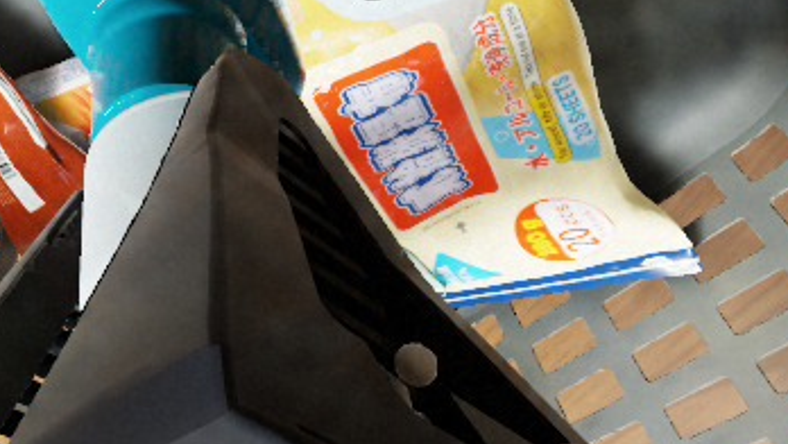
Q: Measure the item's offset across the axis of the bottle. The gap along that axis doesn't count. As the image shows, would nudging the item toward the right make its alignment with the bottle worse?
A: Yes
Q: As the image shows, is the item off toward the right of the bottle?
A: Yes
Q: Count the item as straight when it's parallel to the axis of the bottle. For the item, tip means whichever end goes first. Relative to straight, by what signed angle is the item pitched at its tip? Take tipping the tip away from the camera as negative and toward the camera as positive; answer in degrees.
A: +4°
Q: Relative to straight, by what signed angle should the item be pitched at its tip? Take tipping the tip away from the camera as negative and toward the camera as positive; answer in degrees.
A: -4°
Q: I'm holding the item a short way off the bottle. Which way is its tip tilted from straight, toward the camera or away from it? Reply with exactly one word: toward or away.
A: toward
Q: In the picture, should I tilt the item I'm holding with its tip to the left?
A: No
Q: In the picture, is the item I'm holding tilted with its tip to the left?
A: Yes
